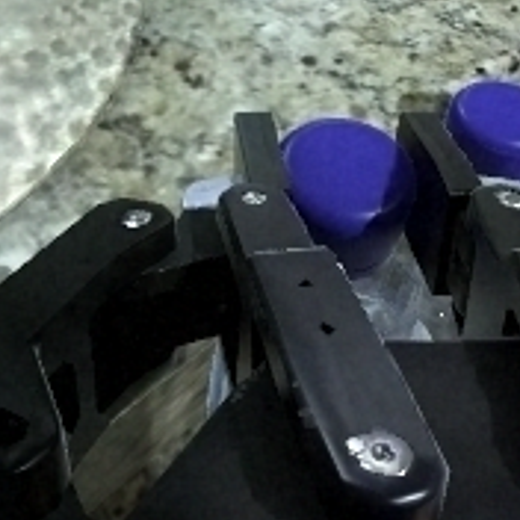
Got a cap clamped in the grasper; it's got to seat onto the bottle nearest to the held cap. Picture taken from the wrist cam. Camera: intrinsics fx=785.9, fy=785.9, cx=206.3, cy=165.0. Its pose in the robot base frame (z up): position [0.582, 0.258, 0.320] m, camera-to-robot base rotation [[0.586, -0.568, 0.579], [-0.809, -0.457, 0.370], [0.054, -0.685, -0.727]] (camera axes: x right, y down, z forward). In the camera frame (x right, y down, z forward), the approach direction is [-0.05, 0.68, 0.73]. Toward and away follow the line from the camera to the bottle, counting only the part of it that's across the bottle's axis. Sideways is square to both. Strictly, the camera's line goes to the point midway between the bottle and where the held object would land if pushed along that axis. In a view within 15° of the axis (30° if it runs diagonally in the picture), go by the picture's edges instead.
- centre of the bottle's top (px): (371, 286)
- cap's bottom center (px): (329, 225)
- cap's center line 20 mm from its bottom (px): (346, 165)
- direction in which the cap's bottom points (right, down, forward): [-0.05, 0.64, 0.77]
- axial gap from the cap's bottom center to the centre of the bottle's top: 12 mm
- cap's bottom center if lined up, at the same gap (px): (382, 253)
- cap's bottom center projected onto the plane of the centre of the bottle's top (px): (320, 258)

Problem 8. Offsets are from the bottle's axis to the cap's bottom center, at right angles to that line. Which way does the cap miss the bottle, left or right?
left

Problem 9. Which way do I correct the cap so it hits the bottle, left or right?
right

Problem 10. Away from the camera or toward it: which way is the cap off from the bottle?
away

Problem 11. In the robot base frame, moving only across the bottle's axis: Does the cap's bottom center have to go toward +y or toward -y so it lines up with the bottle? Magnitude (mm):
-y, 13 mm

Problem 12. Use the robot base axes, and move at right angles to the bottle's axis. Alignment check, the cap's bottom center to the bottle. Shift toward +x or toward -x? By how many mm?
0 mm

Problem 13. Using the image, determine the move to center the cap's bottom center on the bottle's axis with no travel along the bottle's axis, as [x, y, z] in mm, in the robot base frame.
[0.3, -12.8, 0.0]

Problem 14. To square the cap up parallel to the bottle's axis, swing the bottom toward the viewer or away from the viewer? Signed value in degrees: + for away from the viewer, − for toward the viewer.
-3.4

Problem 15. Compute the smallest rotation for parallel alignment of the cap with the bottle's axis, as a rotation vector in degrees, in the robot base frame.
[-2, 3, 0]

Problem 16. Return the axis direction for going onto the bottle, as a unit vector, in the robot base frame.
[0.00, 0.00, -1.00]
